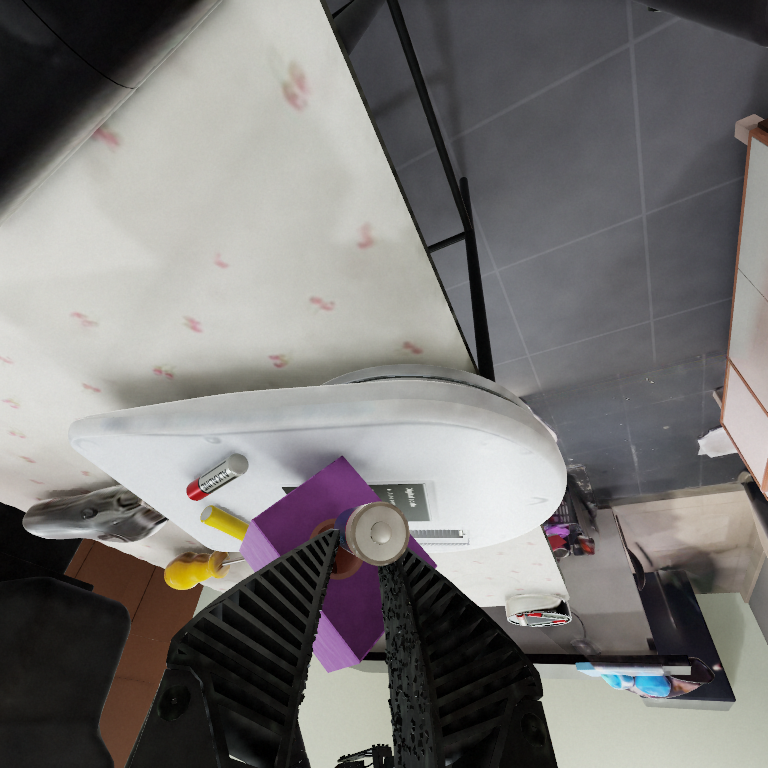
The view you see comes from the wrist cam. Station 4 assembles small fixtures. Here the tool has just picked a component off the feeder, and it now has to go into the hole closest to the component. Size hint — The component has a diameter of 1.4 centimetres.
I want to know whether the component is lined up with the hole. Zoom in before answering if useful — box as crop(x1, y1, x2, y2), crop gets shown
crop(220, 380, 460, 620)
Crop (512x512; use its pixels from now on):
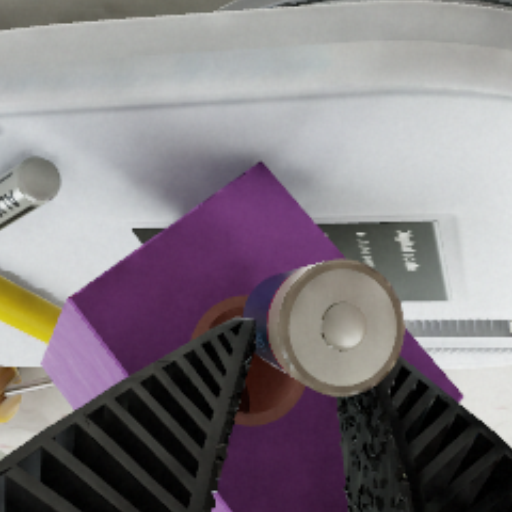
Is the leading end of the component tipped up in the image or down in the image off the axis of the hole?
up
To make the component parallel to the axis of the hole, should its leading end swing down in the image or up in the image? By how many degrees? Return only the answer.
down, 21°
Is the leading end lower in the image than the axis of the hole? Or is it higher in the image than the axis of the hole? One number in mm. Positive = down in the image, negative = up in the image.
0
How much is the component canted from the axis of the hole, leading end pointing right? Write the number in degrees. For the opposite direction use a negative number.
9
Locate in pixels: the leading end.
(285, 318)
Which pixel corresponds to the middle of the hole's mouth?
(250, 357)
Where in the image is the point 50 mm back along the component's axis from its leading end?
(344, 326)
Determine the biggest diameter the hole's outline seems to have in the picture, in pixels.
108 px
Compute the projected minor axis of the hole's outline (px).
99 px
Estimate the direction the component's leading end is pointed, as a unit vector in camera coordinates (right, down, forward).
[-0.20, 0.32, 0.93]
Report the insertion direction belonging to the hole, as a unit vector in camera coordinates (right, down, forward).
[-0.38, 0.59, 0.71]
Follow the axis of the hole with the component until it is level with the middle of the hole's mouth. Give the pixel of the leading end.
(249, 356)
